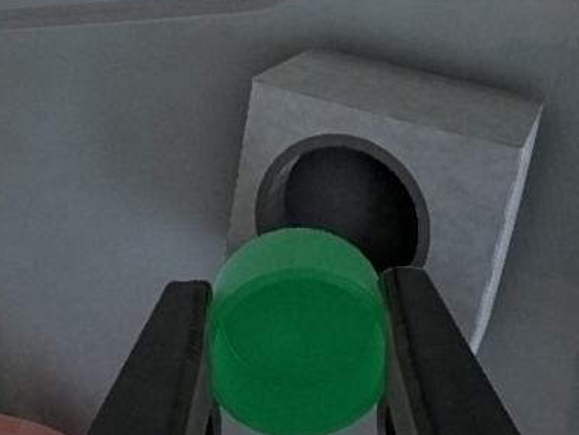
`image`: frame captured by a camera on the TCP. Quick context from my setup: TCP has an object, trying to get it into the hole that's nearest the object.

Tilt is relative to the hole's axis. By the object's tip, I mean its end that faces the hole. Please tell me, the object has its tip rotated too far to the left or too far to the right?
Too far to the left.

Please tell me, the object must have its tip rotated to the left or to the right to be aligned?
To the right.

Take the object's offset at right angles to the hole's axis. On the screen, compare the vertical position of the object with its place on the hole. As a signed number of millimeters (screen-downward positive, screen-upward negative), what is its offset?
+1.9 mm

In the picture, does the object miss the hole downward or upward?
It misses downward in the picture.

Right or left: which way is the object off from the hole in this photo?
It's off to the right.

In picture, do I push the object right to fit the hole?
No
